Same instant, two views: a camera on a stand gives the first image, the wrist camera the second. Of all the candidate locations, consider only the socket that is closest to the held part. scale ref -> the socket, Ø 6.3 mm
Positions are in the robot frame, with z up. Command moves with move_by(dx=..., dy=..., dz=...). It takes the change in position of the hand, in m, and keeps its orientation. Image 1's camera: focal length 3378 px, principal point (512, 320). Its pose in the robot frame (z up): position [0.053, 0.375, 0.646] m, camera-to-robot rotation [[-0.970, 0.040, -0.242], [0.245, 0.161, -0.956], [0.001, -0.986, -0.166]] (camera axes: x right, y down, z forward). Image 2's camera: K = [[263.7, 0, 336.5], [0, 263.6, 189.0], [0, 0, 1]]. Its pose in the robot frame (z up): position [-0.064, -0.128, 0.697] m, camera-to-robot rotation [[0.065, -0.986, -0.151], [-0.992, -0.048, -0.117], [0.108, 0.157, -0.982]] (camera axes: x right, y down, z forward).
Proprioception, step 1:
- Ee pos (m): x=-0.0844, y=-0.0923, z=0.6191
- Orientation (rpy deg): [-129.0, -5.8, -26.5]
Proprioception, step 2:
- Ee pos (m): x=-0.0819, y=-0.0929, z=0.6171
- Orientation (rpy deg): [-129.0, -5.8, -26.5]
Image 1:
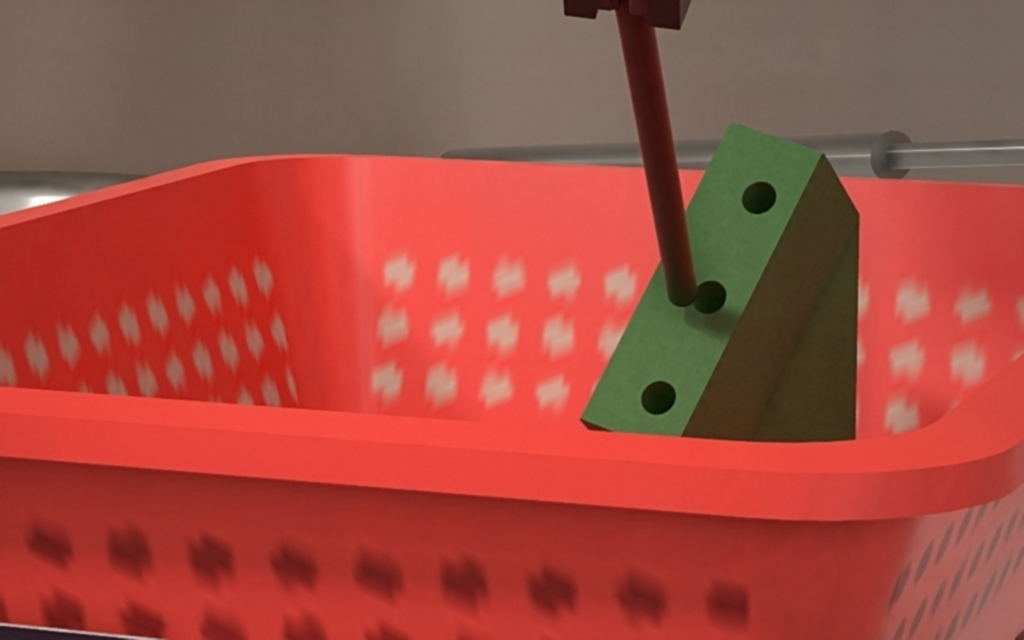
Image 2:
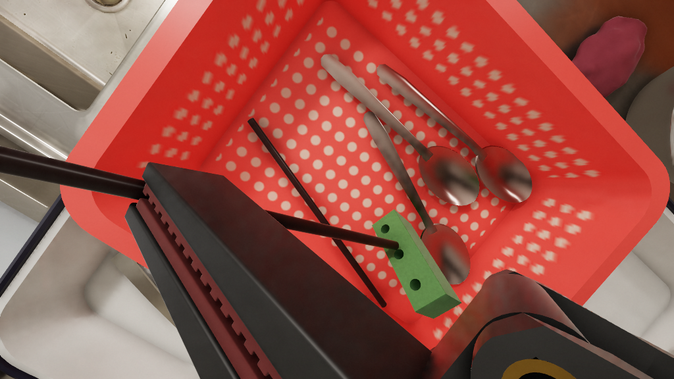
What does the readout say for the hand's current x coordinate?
-0.0819

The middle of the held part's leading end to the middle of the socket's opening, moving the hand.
move_by(dx=-0.0058, dy=-0.0032, dz=-0.0013)
